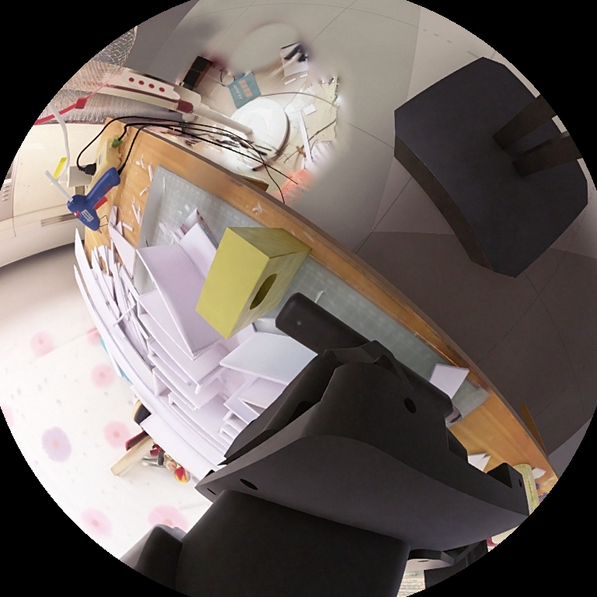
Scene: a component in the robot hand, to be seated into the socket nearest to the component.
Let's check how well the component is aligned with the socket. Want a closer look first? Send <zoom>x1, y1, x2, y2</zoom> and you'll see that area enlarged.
<zoom>230, 240, 370, 380</zoom>
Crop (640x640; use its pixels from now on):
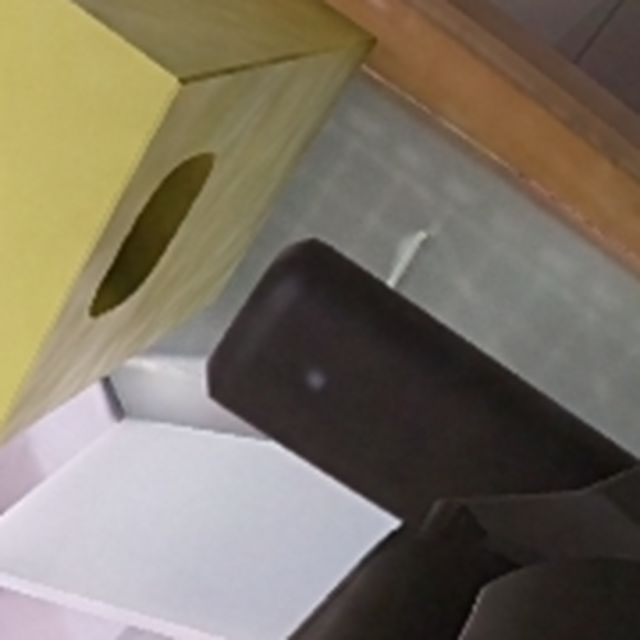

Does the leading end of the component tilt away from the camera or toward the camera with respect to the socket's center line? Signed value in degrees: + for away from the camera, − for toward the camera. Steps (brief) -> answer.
If it were straight, the component would be seen about 81° from end-on
It's seen about 88° from end-on
Its rear end leans 88 - 81 = 7° away from the camera, so its leading end points toward the camera
So: -7

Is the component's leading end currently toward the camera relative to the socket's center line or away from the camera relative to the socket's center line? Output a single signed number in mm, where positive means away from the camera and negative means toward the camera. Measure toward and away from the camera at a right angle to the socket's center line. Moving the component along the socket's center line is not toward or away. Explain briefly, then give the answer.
Leading end at [243, 306], socket at [151, 236]
Gap along the axis ≈ 16.3 mm
Pushed straight in, it lands at [144, 227]
Its miss has a component of 11.6 px toward the camera
Scale that way ≈ 2.19 px/mm
Offset = 11.6 / 2.19 = 5.3 mm
So: -5.3

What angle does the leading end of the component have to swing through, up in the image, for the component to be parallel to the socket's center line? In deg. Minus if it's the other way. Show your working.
Leading end at [243, 306]
30 mm back along its center line: [445, 439]
If it were straight, that would be at [438, 457]
The difference has a component of 18.1 px up in the image
At about 8.16 px/mm, that's 18.1 / 8.16 = 2.2 mm
Its rear end leans asin(2.2 / 30) = 4° that way, so its leading end points down in the image
So: 4

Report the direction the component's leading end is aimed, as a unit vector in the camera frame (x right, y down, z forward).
[-0.83, -0.56, 0.00]
